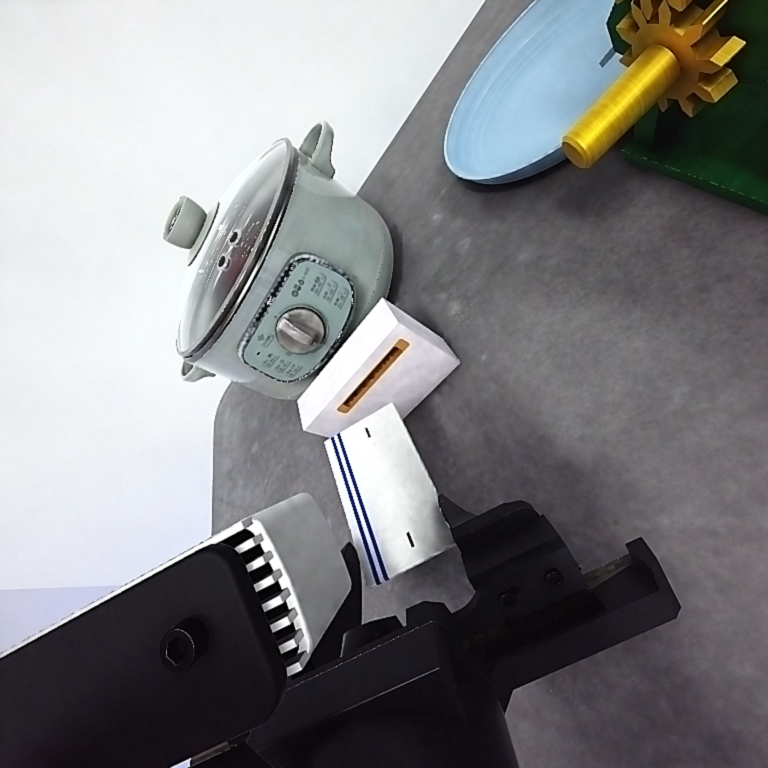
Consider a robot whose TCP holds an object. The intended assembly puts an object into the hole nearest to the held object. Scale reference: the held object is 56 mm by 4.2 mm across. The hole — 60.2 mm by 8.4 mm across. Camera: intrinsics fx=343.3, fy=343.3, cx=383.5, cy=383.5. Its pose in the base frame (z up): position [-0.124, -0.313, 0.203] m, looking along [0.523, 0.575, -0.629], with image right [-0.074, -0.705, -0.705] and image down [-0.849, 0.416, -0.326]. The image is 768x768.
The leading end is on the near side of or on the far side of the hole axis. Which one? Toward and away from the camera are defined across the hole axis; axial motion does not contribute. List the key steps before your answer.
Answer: Leading end at [358, 422], hole at [371, 378]
Gap along the axis ≈ 22.8 mm
Pushed straight in, it lands at [350, 400]
Its miss has a component of 12.2 px to the far side
Scale that way ≈ 0.96 px/mm
Offset = 12.2 / 0.96 = 12.7 mm
So: Far side
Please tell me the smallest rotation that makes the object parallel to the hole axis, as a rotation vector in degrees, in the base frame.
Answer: [-2, 5, 3]
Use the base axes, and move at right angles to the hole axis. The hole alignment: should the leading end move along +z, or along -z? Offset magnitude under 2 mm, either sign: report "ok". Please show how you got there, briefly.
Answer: Move right ≈ 20.0 mm, along [0.28, -0.77, -0.58]
Move to the far side ≈ -12.8 mm, along [-0.20, 0.54, -0.82]
z: 20.0 × -0.58 + -12.8 × -0.82 = -1.1 mm
So: ok
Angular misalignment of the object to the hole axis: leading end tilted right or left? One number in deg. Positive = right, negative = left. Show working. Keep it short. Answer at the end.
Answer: Leading end at [358, 422]
50 mm back along its center line: [383, 487]
If it were straight, that would be at [380, 484]
The difference has a component of 1.3 px right
At about 1.68 px/mm, that's 1.3 / 1.68 = 0.8 mm
Its tail end leans asin(0.8 / 50) = 1° that way, so its leading end points left
So: -1
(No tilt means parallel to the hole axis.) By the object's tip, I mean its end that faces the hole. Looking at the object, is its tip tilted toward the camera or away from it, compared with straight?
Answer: toward
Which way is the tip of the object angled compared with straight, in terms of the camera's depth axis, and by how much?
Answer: Toward the camera, 6°
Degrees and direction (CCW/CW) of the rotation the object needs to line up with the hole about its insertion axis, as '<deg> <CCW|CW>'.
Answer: 21 CCW
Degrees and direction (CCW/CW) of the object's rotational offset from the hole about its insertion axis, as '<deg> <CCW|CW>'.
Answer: 21 CW
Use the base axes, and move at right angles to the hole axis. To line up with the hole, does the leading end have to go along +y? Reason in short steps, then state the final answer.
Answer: Move right ≈ 20.0 mm, along [0.28, -0.77, -0.58]
Move to the far side ≈ -12.8 mm, along [-0.20, 0.54, -0.82]
y: 20.0 × -0.77 + -12.8 × 0.54 = -22.3 mm
So: No
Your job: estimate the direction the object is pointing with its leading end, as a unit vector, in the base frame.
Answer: [0.95, 0.30, 0.10]
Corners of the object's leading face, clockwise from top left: [324, 440], [391, 401], [393, 404], [327, 442]
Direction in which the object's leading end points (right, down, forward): [-0.35, -0.72, 0.61]
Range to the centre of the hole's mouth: 24.6 cm
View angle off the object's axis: 57°
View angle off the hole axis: 45°
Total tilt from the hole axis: 6°
